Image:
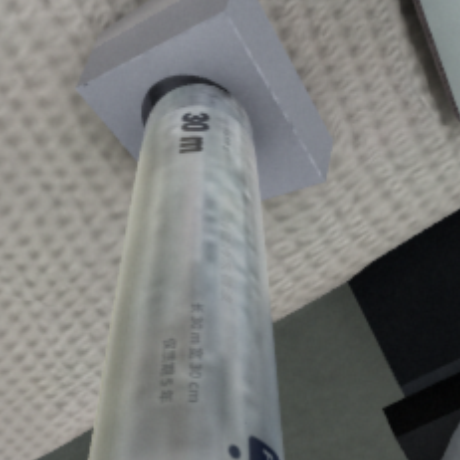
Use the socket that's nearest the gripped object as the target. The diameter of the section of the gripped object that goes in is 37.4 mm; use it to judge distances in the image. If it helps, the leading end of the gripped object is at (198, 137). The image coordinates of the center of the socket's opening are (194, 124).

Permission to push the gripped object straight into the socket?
No. Tilt the gripped object's rear end 7° to the left and 19° away from the viewer, pivoting on its leading end. Shift the gripped object 2.8 mm to the left and 0.8 mm away from the viewer. Then push it straight in.
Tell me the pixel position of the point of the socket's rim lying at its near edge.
(208, 79)
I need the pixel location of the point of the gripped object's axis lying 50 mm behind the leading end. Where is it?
(195, 219)
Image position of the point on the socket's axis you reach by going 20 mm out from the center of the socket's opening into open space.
(181, 166)
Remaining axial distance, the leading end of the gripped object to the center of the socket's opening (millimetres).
6.0 mm
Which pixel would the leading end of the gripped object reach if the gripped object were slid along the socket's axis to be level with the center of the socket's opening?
(202, 125)
